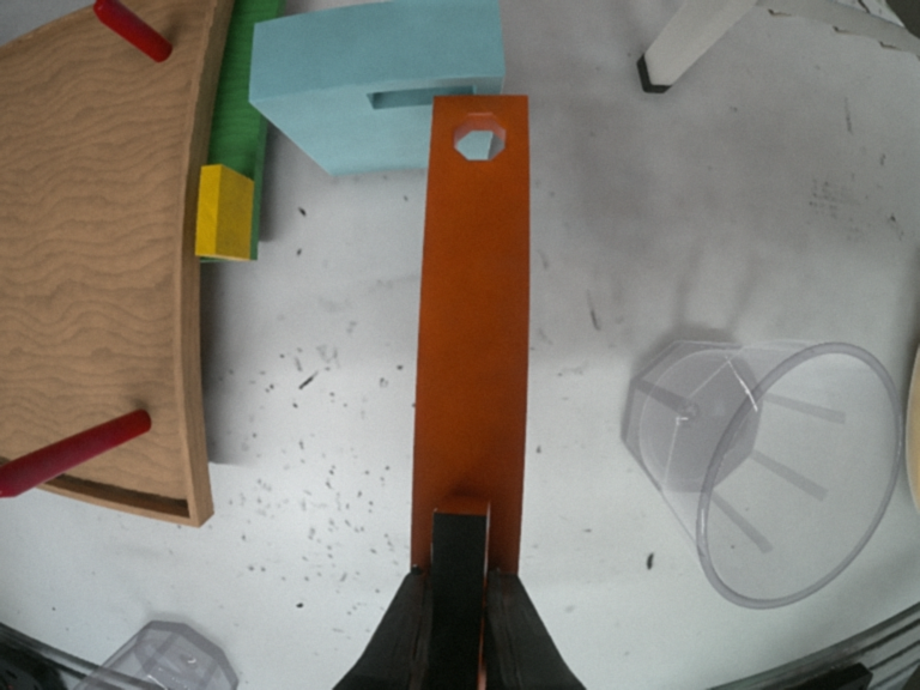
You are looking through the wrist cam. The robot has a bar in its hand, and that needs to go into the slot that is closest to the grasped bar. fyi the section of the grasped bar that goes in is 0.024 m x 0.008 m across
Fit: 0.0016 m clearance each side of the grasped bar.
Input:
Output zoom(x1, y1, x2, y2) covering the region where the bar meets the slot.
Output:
zoom(210, 60, 680, 530)
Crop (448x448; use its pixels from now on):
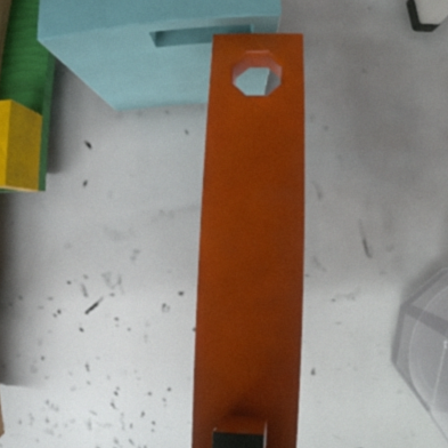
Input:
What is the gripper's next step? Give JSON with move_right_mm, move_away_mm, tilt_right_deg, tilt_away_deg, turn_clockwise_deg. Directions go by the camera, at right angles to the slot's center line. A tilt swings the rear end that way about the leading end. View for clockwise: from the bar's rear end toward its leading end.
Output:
{"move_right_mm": -15.1, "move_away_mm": -1.8, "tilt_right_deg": 5, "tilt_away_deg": 12, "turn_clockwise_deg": 5}
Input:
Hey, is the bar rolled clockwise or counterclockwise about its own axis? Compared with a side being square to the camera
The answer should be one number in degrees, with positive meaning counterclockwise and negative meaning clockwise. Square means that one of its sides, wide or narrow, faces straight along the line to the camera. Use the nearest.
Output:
4
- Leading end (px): (258, 40)
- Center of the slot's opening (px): (202, 35)
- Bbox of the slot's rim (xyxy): [148, 24, 253, 47]
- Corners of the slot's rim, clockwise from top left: (148, 32), (253, 24), (252, 40), (155, 47)
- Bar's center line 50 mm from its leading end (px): (253, 217)
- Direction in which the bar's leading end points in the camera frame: [0.04, -0.99, 0.11]
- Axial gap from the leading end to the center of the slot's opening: 1.8 mm
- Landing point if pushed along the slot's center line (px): (258, 35)
